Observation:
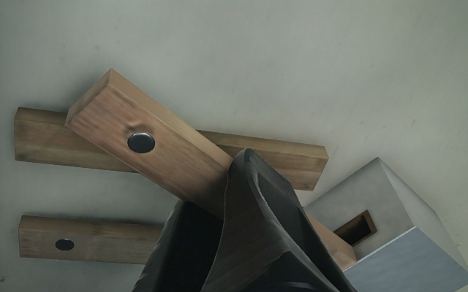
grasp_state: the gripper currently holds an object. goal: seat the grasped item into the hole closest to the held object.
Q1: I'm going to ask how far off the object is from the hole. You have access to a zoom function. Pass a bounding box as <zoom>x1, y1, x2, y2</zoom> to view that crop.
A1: <zoom>250, 162, 380, 292</zoom>
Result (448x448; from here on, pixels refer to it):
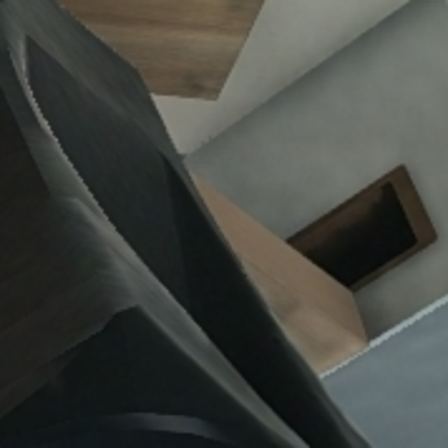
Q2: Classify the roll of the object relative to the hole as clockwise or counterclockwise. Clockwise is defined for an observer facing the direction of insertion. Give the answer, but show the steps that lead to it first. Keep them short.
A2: Across its leading end, its midline runs from (225, 396) to (362, 318)
Matched to the hole, that would run from (226, 399) to (360, 315)
So it's rolled about 3° clockwise
Answer: clockwise
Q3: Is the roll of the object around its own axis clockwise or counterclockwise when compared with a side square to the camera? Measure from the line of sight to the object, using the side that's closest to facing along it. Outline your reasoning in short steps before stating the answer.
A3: Across its leading end, its midline runs from (225, 396) to (362, 318)
Square to the camera, that would run from (246, 429) to (337, 287)
So it's rolled about 34° clockwise
Answer: clockwise
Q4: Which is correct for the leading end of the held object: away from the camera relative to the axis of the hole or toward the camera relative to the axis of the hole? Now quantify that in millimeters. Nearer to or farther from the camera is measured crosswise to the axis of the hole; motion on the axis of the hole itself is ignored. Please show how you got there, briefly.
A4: Leading end at (292, 358), hole at (329, 259)
Gap along the axis ≈ 0.7 mm
Pushed straight in, it lands at (295, 360)
Its miss has a component of 29.7 px toward the camera
Scale that way ≈ 7.34 px/mm
Offset = 29.7 / 7.34 = 4.0 mm
Answer: toward, 4.0 mm
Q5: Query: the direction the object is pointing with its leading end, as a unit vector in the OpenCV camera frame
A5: [0.68, 0.51, 0.53]
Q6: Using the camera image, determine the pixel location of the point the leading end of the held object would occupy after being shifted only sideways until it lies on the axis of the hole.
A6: (326, 256)
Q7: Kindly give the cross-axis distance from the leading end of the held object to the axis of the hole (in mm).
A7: 11.7 mm
